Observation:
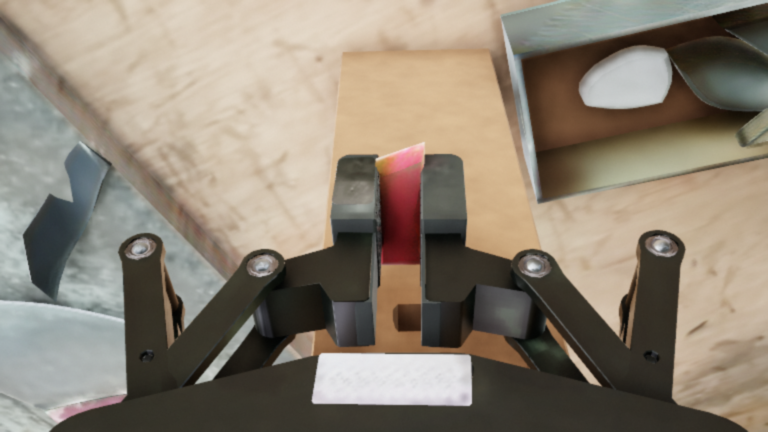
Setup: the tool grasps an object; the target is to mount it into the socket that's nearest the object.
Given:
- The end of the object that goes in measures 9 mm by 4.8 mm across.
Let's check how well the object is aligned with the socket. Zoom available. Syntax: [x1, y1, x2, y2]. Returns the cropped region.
[320, 100, 570, 350]
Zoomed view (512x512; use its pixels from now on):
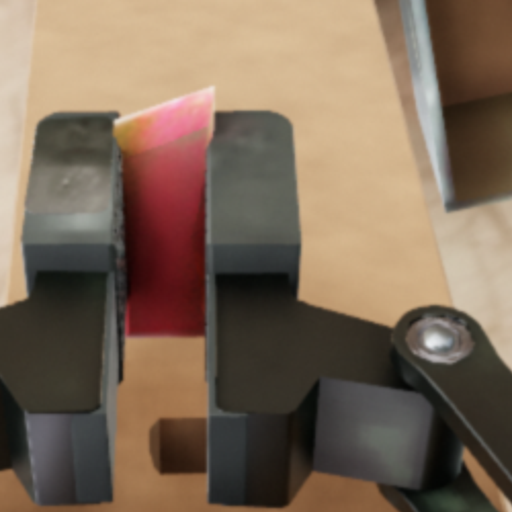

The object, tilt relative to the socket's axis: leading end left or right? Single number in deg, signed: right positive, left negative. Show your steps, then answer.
Leading end at x=166, y=331
20 mm back along its center line: x=163, y=163
If it were straight, that would be at x=164, y=168
The difference has a component of 1.3 px left
At about 10.89 px/mm, that's 1.3 / 10.89 = 0.1 mm
Its back end leans asin(0.1 / 20) = 0° that way
Final answer: 0

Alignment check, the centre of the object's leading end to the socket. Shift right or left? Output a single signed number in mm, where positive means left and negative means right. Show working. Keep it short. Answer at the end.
Leading end at x=166, y=331, socket at x=208, y=444
Gap along the axis ≈ 11.7 mm
Pushed straight in, it lands at x=168, y=414
Its miss has a component of 39.6 px left
Scale that way ≈ 9.67 px/mm
Offset = 39.6 / 9.67 = 4.1 mm
Final answer: -4.1

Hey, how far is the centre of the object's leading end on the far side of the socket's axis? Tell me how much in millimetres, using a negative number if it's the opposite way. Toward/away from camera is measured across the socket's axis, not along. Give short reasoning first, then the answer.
Leading end at x=166, y=331, socket at x=208, y=444
Gap along the axis ≈ 11.7 mm
Pushed straight in, it lands at x=168, y=414
Its miss has a component of 30.3 px farther from the camera
Scale that way ≈ 6.96 px/mm
Offset = 30.3 / 6.96 = 4.4 mm
Final answer: +4.4

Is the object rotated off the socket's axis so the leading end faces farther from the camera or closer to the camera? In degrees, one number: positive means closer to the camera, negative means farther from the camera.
+2

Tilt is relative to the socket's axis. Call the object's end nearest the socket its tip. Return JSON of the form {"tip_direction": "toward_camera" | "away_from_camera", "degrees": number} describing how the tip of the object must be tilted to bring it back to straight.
{"tip_direction": "away_from_camera", "degrees": 2}
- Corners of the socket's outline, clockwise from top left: x=148, y=418, x=264, y=416, x=269, y=472, x=149, y=474
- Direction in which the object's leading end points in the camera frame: [0.03, 0.81, 0.59]
